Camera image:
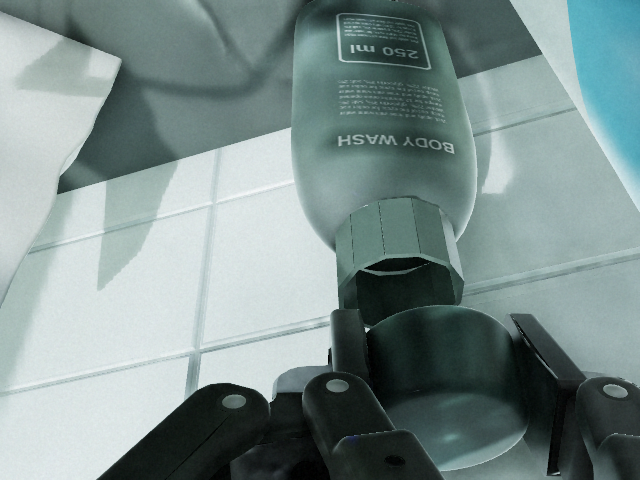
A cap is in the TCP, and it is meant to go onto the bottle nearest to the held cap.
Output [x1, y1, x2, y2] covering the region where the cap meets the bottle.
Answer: [270, 150, 600, 480]
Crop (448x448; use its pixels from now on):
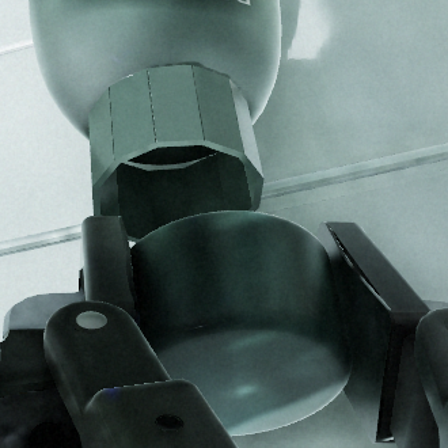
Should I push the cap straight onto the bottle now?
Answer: No. Swing the cap's back end 4.0 deg away from the camera, pivoting on its leading end. Shift the cap 0.0059 m left and 0.0029 m towards the camera. Then slide it straight on.
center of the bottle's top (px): (177, 197)
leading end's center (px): (220, 270)
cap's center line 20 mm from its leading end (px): (236, 367)
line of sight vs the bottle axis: 51.8 deg
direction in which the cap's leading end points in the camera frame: [0.00, -0.68, 0.74]
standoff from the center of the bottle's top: 0.0156 m
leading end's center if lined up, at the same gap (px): (186, 265)
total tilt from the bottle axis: 4.0 deg
